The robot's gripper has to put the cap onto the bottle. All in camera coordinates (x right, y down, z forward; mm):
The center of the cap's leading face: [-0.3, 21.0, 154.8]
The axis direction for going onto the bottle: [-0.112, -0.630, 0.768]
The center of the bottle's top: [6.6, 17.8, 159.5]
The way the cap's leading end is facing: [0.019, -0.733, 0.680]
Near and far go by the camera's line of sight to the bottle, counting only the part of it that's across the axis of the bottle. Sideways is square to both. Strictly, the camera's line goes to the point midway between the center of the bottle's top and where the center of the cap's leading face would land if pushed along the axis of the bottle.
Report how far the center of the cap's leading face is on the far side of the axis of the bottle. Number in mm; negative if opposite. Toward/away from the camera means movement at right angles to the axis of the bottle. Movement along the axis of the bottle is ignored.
-1.5

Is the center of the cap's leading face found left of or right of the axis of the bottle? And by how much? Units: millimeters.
7.4 mm left

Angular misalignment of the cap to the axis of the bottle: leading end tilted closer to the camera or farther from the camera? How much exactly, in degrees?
7° closer

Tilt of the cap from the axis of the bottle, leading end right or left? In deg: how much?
8° right
